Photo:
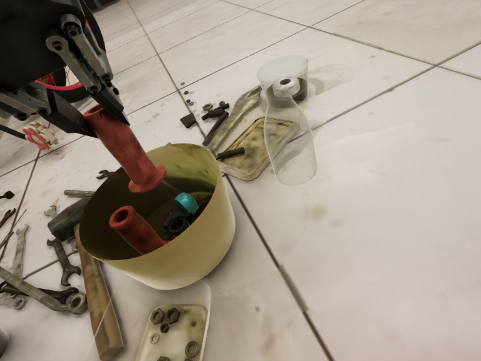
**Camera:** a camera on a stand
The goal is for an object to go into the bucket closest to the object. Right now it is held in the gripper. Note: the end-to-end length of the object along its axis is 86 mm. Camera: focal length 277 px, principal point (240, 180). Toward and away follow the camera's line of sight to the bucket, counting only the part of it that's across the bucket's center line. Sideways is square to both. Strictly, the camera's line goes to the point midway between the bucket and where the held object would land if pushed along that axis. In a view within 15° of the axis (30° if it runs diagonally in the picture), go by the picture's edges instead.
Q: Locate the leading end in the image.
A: (148, 179)

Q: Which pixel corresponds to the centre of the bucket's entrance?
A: (148, 192)

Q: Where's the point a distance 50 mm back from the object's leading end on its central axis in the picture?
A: (120, 141)

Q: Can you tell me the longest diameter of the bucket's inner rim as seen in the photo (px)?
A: 156 px

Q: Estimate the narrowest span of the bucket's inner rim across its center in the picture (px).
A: 88 px

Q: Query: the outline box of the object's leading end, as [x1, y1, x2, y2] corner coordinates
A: [130, 166, 166, 193]

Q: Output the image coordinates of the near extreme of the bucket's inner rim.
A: (180, 234)

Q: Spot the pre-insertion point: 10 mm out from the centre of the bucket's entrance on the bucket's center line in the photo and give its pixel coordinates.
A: (143, 186)

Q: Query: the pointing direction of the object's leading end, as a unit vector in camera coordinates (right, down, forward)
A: [0.33, 0.73, 0.60]

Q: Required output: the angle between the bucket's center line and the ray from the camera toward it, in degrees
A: 55 deg

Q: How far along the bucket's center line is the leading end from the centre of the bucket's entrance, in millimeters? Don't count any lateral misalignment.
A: 13.7 mm

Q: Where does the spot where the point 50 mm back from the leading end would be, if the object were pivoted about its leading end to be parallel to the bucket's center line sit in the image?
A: (120, 143)

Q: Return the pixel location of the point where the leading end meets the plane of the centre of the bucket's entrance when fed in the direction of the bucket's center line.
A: (154, 188)

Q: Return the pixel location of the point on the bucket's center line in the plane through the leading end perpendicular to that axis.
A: (142, 184)

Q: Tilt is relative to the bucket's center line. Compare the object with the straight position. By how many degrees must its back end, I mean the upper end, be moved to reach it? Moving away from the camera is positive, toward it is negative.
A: -5°
